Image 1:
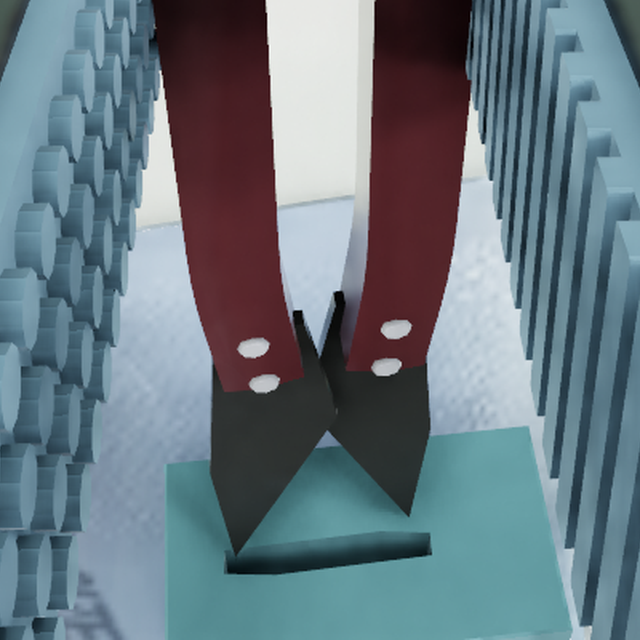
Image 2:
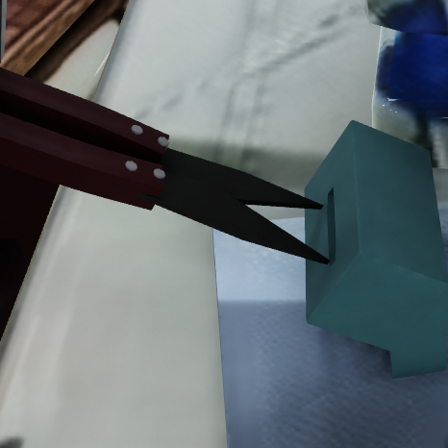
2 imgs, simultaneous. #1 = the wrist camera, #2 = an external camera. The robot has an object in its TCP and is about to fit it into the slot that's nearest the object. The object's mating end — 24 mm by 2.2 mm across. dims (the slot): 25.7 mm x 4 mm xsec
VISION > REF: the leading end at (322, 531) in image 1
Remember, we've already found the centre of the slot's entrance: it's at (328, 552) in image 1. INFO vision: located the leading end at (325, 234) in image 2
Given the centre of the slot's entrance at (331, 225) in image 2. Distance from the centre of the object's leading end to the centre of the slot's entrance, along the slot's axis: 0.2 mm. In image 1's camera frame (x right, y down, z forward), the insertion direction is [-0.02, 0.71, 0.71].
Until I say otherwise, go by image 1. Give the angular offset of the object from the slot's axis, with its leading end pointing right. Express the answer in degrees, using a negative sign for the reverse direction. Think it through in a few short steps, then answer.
Leading end at (322, 531)
50 mm back along its center line: (318, 305)
If it were straight, that would be at (316, 309)
The difference has a component of 2.5 px right
At about 10.18 px/mm, that's 2.5 / 10.18 = 0.2 mm
Its rear end leans asin(0.2 / 50) = 0° that way
Answer: 0

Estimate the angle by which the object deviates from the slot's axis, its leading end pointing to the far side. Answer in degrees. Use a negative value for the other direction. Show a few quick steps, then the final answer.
If it were straight, the object would be seen about 24° from end-on
It's seen about 25° from end-on
Its rear end leans 25 - 24 = 1° to the far side, so its leading end points to the near side
Answer: -1

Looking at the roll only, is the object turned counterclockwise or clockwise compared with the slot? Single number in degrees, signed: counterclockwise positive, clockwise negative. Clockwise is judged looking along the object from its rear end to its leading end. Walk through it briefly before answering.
Across its leading end, its midline runs from (233, 552) to (409, 510)
Matched to the slot, that would run from (232, 540) to (411, 521)
So it's rolled about 7° counterclockwise
Answer: 7

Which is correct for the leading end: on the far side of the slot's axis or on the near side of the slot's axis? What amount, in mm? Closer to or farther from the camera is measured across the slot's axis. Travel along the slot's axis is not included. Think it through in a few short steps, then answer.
Image 1: leading end at (322, 531), slot at (328, 552)
Image 2: leading end at (325, 234), slot at (331, 225)
Let g be the gap along the axis, d the offset away from image 1's camera, and s the offset to the right in image 1
s ≈ -0.6 mm
In image 1 it looks 2.6 mm out along the axis: 0.39 g + 0.92 d = 2.6
In image 2 it looks 0.7 mm out along the axis: 0.94 g + 0.24 d + 0.25 s = 0.7
Solving: g = 0.2 mm, d = 2.7 mm
Answer: Far side, 2.7 mm
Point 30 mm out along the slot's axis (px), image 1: (325, 434)
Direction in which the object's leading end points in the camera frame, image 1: [-0.03, 0.71, 0.70]
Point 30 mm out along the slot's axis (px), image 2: (219, 184)
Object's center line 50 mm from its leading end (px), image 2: (134, 165)
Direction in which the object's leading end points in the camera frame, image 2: [0.89, 0.34, 0.31]
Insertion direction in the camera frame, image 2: [0.89, 0.34, 0.32]
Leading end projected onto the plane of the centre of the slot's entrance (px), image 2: (326, 234)
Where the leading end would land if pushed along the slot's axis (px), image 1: (322, 531)
